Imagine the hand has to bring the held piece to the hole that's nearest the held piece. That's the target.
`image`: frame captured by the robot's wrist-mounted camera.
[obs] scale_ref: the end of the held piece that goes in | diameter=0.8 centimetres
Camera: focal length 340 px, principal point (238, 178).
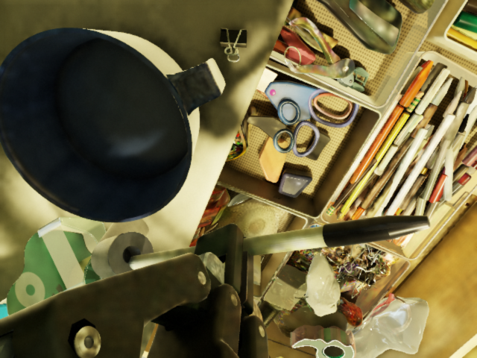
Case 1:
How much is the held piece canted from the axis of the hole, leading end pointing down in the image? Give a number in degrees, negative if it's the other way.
0

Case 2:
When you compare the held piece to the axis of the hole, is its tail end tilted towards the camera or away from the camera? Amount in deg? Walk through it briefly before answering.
If it were straight, the held piece would be seen about 19° from end-on
It's seen about 37° from end-on
Its tail end leans 37 - 19 = 18° away from the camera, so its leading end points towards the camera
=> Away, 18 degrees

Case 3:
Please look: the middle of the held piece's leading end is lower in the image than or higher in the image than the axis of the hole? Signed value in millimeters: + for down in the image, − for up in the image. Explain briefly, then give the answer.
Leading end at (134, 262), hole at (131, 254)
Gap along the axis ≈ 3.5 mm
Pushed straight in, it lands at (132, 263)
Its miss has a component of 8.3 px down in the image
Scale that way ≈ 1.74 px/mm
Offset = 8.3 / 1.74 = 4.8 mm
=> 4.8
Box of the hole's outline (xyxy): [122, 245, 140, 264]
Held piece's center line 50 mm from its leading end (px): (198, 253)
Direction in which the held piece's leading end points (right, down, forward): [-0.80, 0.23, 0.56]
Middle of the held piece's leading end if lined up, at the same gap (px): (133, 254)
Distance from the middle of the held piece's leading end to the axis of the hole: 4.7 mm
